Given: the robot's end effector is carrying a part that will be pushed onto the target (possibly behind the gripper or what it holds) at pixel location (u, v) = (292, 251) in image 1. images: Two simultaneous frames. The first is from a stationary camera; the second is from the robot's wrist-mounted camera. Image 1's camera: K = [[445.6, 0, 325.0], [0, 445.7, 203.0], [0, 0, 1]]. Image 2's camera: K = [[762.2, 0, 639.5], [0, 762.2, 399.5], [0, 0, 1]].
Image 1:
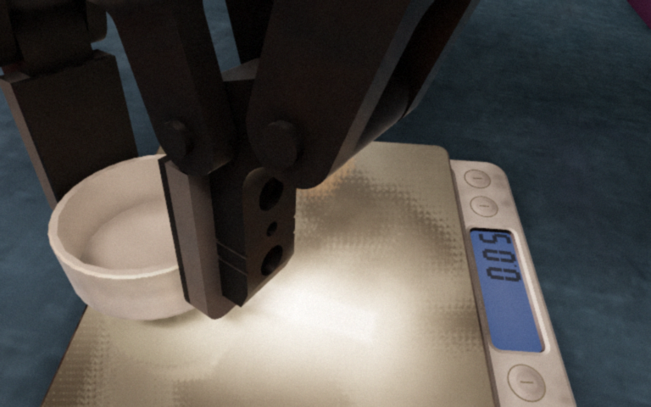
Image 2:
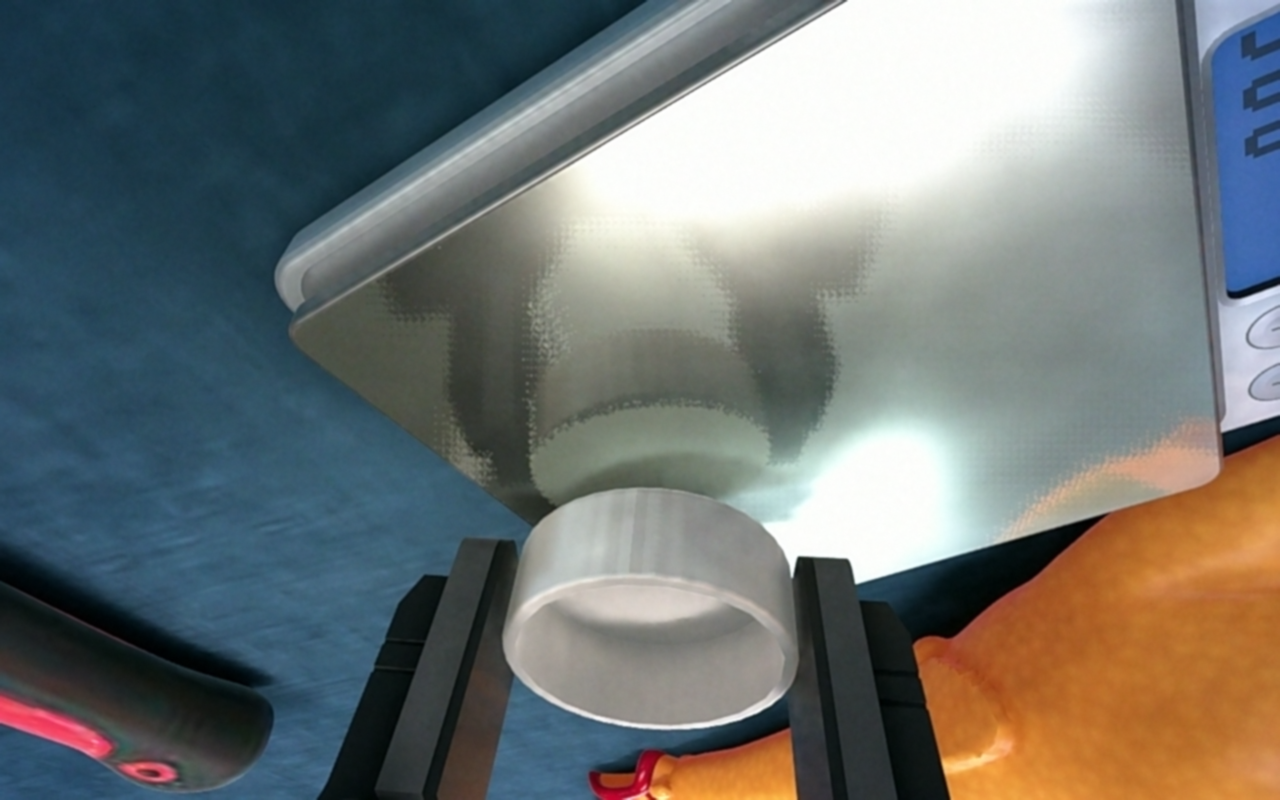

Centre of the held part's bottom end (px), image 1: [163, 253]
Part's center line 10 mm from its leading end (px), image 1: [154, 224]
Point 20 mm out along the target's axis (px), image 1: [291, 203]
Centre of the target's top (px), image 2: [805, 416]
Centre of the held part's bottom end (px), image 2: [655, 569]
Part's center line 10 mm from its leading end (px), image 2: [651, 627]
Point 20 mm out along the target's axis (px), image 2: [832, 541]
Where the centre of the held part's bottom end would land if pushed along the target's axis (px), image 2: [653, 517]
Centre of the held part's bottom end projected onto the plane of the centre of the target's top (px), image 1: [171, 274]
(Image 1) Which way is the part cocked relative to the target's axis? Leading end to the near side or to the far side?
Near side
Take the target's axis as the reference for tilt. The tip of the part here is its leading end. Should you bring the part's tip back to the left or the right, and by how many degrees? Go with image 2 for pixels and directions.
The left, 4.1°
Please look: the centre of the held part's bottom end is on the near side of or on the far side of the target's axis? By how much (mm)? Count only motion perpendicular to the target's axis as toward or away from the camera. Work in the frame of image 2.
Far side, 21 mm
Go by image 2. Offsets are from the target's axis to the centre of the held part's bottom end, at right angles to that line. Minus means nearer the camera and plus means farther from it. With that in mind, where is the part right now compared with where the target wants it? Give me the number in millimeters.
+21 mm
